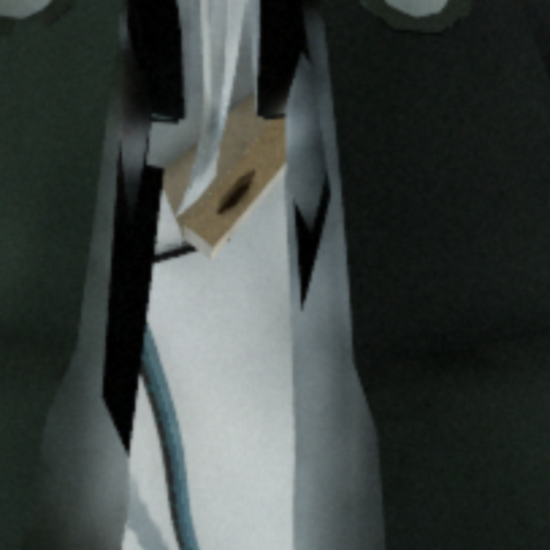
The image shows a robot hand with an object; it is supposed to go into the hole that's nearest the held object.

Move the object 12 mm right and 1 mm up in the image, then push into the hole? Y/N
No. Tilt the object's rear end 4° up in the image, pivoting on its leading end. Then make that move, and guide it straight in.
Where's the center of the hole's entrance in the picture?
[236, 192]
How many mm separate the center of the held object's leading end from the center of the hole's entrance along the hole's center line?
Can't tell exactly when looking along the axis: about 0 to 24 mm. A look from the side would settle it.
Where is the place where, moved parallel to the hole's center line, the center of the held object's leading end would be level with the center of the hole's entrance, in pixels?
[196, 199]
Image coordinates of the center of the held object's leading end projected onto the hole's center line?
[236, 190]
